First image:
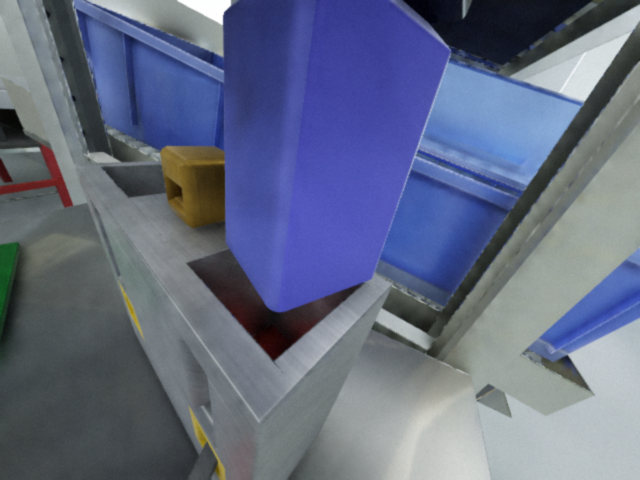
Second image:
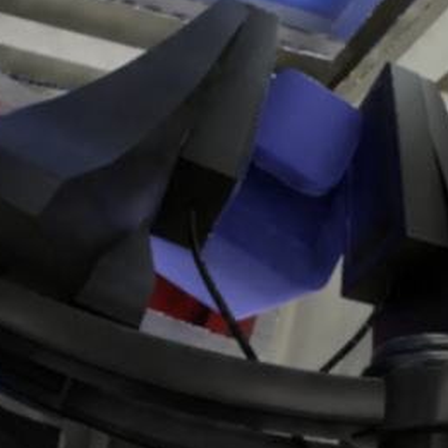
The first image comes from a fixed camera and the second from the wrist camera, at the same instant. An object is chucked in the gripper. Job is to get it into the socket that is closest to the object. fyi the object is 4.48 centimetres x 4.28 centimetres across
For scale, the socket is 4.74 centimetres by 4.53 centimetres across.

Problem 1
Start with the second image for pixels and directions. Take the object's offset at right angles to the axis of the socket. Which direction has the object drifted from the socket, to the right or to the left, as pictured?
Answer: It has drifted to the right.

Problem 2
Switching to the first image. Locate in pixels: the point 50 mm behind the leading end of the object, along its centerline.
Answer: (320, 112)

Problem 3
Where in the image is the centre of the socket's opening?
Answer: (280, 273)

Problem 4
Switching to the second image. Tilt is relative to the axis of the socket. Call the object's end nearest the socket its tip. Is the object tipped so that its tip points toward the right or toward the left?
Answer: Its tip points toward the right.

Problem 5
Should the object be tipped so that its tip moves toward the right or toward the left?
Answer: Its tip should move toward the left.

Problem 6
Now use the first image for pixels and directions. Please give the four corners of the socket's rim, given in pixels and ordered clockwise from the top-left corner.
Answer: (186, 262), (283, 229), (364, 283), (273, 360)

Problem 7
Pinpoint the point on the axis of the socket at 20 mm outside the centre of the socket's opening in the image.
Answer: (286, 226)

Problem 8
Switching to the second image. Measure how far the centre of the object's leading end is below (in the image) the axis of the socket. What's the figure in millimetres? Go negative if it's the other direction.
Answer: -7.6

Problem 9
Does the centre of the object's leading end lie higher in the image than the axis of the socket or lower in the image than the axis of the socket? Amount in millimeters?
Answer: Higher, 7.6 mm

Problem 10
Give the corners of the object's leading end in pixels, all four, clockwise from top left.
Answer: (195, 161), (296, 227), (238, 325), (126, 250)

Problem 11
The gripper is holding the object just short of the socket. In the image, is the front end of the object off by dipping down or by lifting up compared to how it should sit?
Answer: down

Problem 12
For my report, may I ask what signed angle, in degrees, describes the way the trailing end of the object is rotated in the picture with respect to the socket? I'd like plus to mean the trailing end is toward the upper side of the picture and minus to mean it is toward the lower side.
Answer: +4°

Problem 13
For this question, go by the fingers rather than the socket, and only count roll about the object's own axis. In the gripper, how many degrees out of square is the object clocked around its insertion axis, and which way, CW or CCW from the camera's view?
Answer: 14° CW

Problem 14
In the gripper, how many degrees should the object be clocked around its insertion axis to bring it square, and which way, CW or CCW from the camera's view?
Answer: 14° CCW

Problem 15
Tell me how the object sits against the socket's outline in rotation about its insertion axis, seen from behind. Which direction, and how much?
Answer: Clockwise, 14 degrees

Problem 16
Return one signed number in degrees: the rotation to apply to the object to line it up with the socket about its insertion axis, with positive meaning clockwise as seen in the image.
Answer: -14

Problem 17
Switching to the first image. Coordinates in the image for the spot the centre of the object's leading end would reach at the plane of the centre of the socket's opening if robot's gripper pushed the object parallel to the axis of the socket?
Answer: (296, 265)

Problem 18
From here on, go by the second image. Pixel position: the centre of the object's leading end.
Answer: (215, 240)

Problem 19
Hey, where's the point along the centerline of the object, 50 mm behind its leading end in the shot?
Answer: (255, 191)

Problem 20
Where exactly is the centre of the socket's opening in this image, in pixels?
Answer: (204, 262)

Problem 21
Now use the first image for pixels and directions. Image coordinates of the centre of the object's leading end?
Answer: (297, 258)

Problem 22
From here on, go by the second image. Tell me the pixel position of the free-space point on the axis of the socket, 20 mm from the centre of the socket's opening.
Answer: (219, 254)

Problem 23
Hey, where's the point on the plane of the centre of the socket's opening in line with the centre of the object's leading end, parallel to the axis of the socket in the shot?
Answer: (213, 242)
